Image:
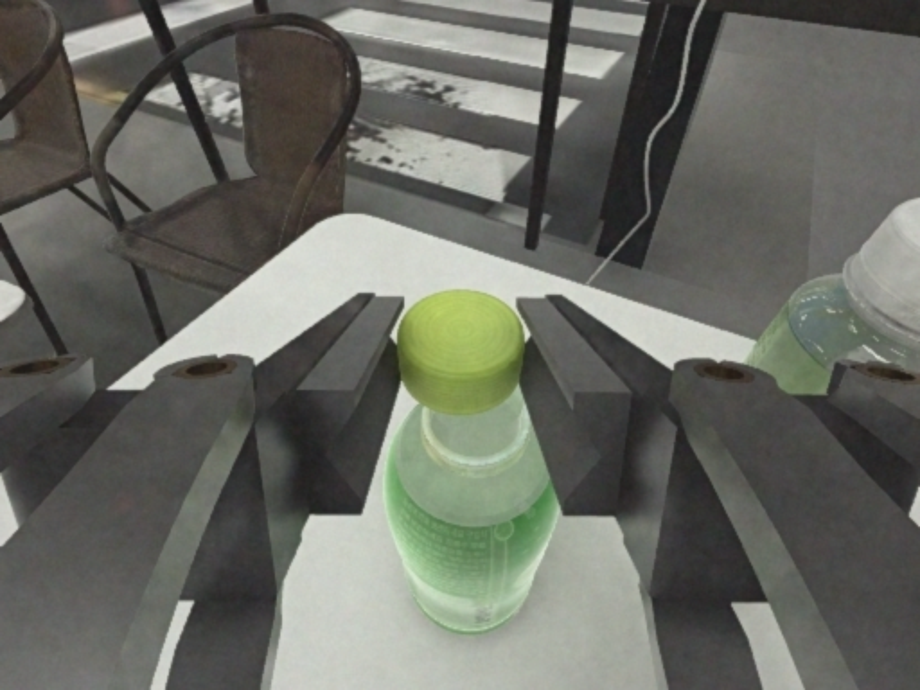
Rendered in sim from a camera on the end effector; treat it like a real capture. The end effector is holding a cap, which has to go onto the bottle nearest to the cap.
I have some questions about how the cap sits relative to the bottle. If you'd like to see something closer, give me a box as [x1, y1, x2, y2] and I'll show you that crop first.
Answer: [330, 290, 550, 510]
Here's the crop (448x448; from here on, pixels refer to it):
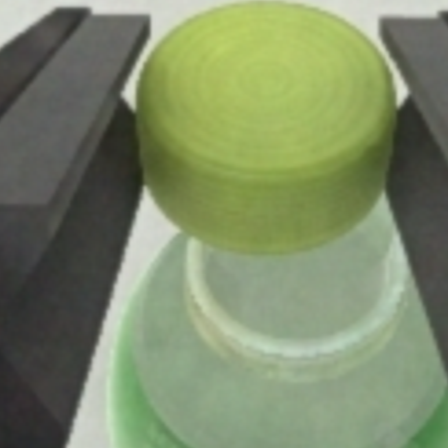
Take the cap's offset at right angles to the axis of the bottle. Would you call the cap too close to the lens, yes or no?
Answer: No
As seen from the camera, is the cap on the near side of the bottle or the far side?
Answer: far
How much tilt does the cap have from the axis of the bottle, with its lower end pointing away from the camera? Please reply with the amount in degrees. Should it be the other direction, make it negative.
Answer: -2
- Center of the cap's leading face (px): (265, 153)
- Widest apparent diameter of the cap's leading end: 249 px
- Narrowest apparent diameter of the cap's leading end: 189 px
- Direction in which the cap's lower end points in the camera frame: [0.00, 0.68, 0.73]
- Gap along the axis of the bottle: 0.88 cm
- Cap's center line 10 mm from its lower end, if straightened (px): (265, 99)
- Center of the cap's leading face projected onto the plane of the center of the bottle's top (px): (265, 195)
